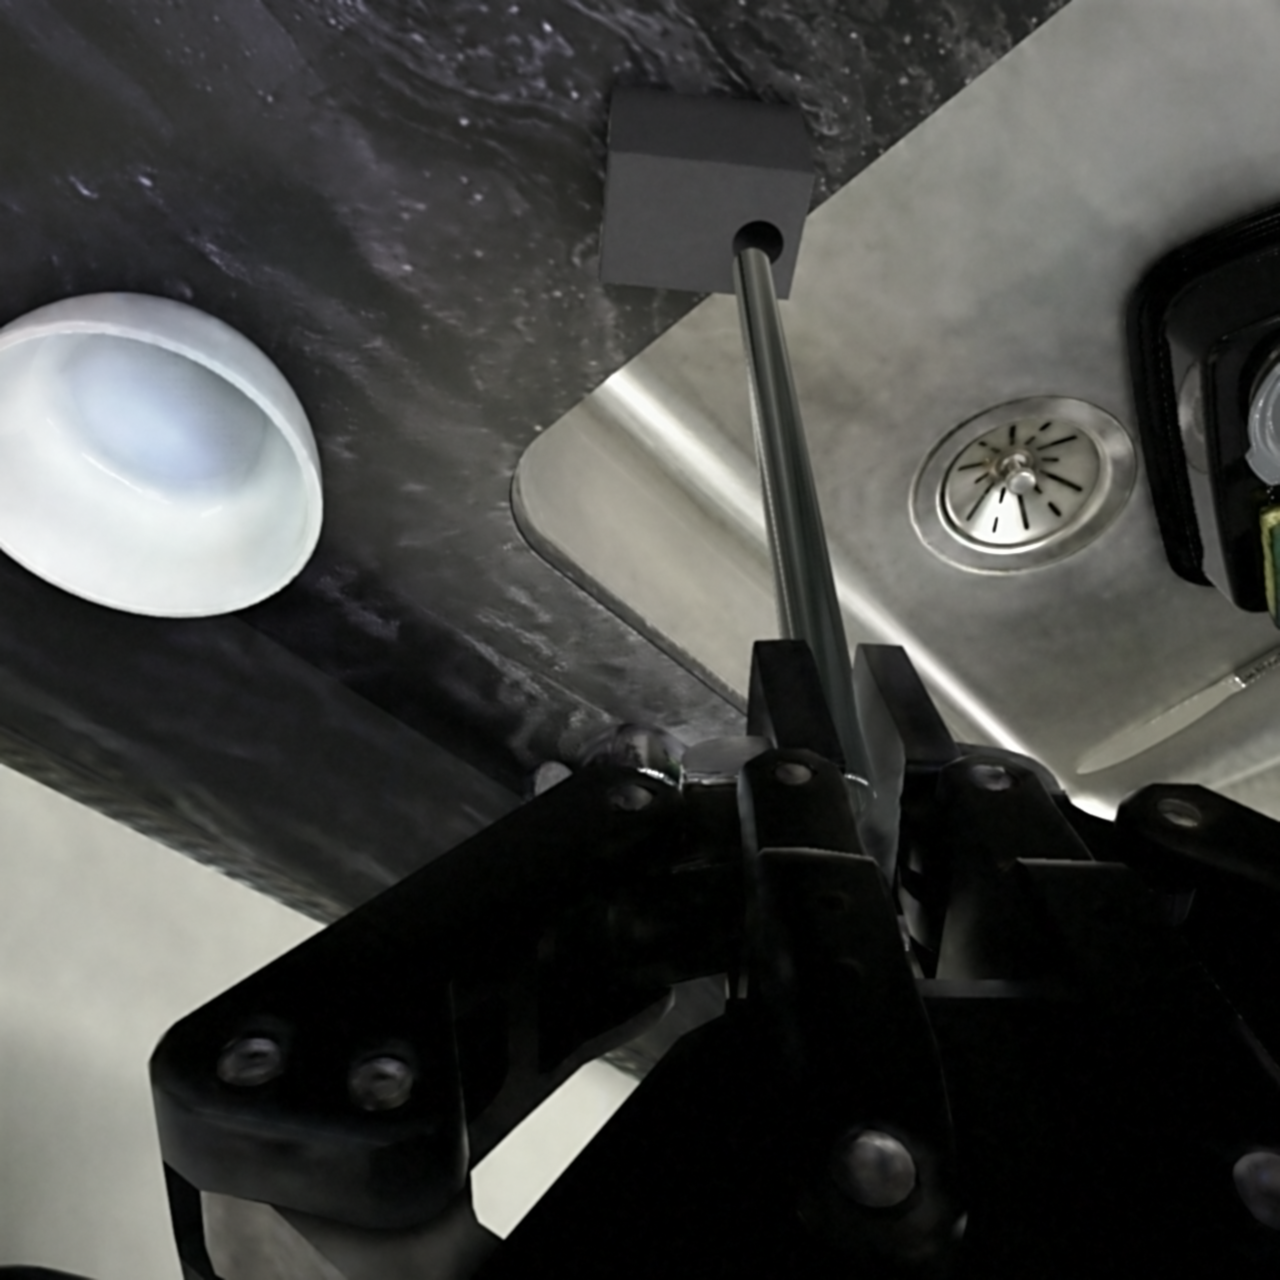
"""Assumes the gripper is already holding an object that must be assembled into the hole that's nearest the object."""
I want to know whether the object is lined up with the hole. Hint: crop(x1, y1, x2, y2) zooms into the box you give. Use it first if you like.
crop(640, 150, 820, 330)
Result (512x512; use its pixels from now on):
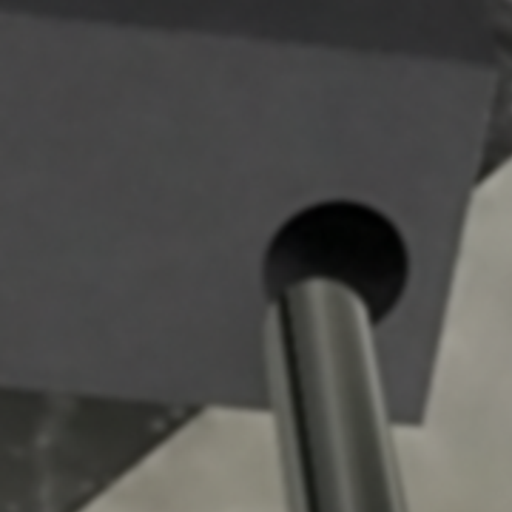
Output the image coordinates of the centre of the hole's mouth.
(335, 270)
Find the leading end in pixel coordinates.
(316, 332)
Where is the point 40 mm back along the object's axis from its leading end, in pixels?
(341, 486)
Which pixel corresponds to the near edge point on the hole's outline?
(325, 201)
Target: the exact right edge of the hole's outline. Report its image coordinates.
(408, 257)
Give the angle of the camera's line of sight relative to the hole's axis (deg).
26 deg
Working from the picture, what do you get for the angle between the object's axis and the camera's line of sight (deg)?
19 deg
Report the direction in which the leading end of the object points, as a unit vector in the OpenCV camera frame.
[0.02, -0.59, 0.81]
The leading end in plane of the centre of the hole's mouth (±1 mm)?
no
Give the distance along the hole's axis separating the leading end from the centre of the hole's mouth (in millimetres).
6.4 mm
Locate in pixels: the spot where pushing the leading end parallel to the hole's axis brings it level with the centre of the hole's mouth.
(312, 301)
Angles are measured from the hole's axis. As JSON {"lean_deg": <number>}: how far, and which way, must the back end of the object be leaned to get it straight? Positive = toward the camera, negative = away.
{"lean_deg": -8}
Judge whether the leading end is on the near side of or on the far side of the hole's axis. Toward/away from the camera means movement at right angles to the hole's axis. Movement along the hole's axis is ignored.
far side
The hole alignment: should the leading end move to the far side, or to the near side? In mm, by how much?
near side, 2.7 mm
